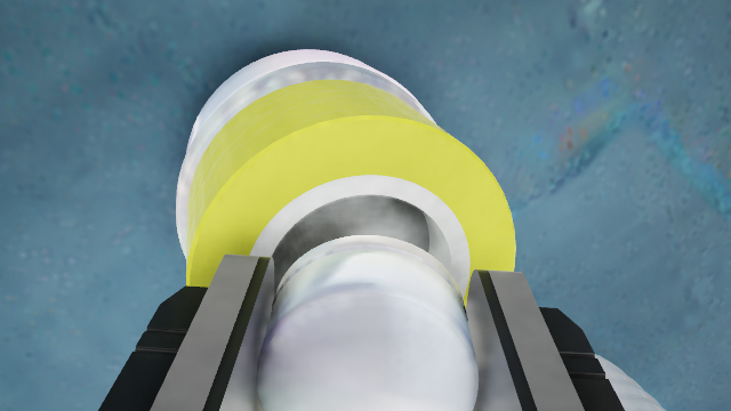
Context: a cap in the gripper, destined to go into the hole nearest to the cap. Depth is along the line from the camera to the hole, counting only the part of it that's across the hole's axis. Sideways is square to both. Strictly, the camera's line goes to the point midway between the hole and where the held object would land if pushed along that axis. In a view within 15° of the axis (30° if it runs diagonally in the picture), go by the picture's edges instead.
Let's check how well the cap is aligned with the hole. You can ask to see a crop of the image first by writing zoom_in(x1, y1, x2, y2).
zoom_in(180, 111, 480, 411)
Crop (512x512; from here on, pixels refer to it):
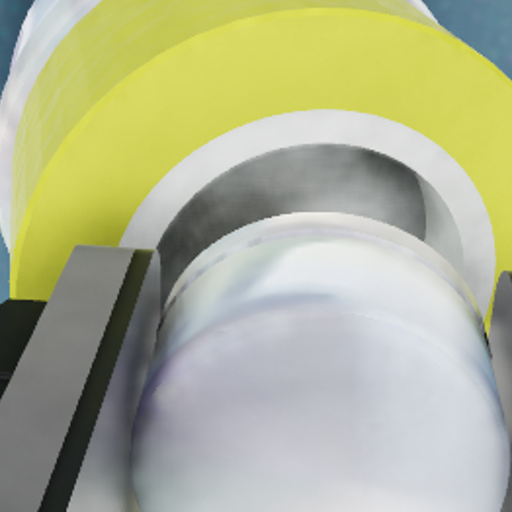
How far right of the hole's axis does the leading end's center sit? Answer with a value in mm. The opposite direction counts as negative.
-1.4
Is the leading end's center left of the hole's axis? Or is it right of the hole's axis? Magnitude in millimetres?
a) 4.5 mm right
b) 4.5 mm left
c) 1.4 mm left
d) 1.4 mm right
c
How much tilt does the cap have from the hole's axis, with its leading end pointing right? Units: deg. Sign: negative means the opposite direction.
14
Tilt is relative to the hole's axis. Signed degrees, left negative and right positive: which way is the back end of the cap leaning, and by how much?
-14°
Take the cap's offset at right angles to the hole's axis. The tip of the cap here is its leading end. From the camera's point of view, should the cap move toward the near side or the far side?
Toward the near side.
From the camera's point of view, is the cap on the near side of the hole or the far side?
The far side.
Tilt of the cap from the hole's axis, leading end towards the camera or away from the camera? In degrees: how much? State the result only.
away, 7°
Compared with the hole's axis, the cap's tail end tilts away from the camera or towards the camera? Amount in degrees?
towards, 7°
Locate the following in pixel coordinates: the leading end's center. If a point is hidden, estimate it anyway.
(322, 349)
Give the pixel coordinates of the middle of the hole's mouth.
(309, 292)
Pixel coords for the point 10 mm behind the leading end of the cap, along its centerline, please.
(320, 410)
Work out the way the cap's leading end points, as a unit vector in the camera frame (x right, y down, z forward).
[0.02, -0.36, 0.93]
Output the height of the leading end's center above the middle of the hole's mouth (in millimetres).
5.8 mm
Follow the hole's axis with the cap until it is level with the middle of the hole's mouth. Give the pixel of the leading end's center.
(307, 319)
